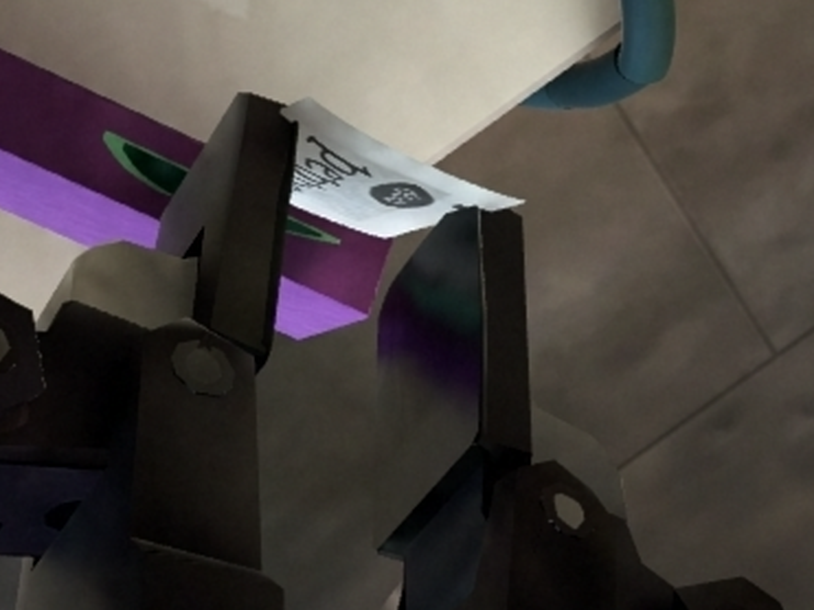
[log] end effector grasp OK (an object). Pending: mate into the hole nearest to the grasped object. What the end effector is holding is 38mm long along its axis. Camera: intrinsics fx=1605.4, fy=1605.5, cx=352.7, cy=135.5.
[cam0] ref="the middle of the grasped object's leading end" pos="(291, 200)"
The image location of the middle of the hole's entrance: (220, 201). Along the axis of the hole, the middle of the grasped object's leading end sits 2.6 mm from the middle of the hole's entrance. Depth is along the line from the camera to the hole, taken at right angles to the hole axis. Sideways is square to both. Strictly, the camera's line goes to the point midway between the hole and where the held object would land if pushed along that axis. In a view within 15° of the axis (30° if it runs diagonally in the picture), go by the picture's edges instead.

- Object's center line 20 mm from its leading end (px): (352, 178)
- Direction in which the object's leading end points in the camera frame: [-0.38, 0.16, 0.91]
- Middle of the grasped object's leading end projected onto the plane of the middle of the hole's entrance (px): (284, 204)

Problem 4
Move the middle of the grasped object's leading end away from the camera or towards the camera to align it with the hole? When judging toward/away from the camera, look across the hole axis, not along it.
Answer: Towards

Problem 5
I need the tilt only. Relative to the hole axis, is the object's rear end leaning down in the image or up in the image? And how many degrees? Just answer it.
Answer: 3° down

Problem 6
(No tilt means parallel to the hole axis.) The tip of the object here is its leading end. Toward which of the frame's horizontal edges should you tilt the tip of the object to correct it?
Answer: Toward the bottom edge

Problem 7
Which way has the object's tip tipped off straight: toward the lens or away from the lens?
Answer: Away from the lens, by 4°.

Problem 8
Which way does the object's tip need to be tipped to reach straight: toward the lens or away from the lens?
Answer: Toward the lens, by 4°.

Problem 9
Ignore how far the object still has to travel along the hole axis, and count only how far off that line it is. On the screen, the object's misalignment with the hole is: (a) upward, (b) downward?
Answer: (b) downward

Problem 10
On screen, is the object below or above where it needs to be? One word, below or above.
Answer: below
